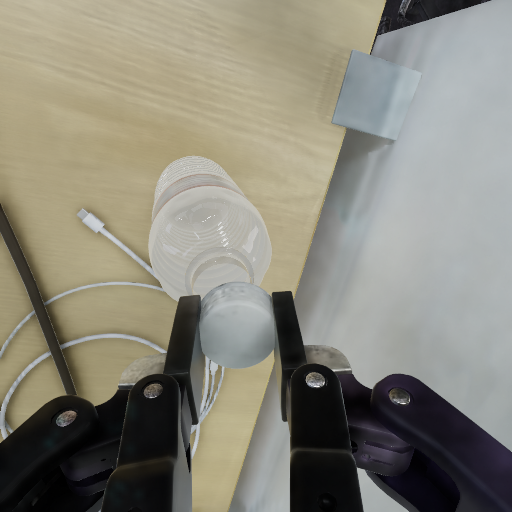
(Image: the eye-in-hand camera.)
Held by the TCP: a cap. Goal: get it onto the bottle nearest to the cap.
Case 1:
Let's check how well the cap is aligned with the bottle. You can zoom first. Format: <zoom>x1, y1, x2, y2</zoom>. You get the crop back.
<zoom>120, 180, 310, 370</zoom>
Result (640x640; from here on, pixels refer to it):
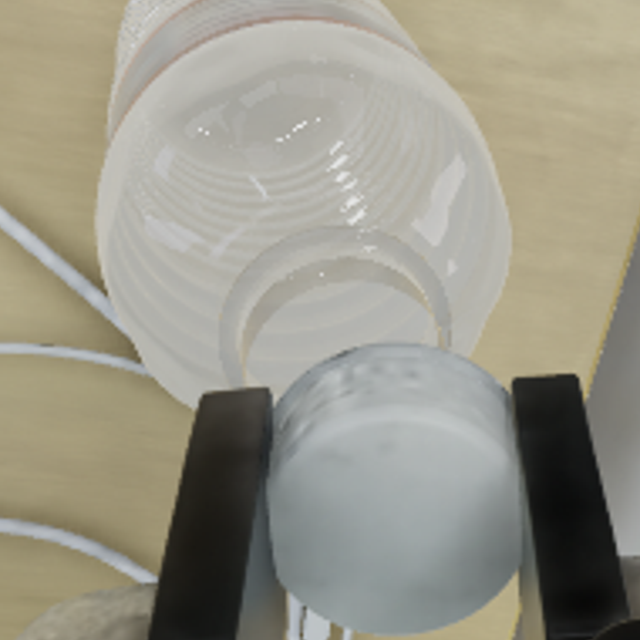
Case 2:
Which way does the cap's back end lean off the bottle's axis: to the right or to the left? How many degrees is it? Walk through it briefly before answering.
Leading end at [396, 463]
10 mm back along its center line: [396, 517]
If it were straight, that would be at [413, 516]
The difference has a component of 16.2 px to the left
At about 10.25 px/mm, that's 16.2 / 10.25 = 1.6 mm
Its back end leans asin(1.6 / 10) = 9° that way, so its leading end points to the right
=> Left, 9°
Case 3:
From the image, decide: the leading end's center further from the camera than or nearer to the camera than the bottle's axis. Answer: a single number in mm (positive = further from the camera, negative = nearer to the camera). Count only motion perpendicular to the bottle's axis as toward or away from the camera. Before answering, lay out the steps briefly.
Leading end at [396, 463], bottle at [340, 348]
Gap along the axis ≈ 31.7 mm
Pushed straight on, it lands at [354, 335]
Its miss has a component of 8.7 px nearer to the camera
Scale that way ≈ 6.97 px/mm
Offset = 8.7 / 6.97 = 1.2 mm
=> -1.2
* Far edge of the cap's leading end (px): [428, 573]
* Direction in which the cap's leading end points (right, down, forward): [-0.05, -0.38, 0.92]
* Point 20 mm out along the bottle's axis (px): [362, 425]
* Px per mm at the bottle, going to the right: 7.9
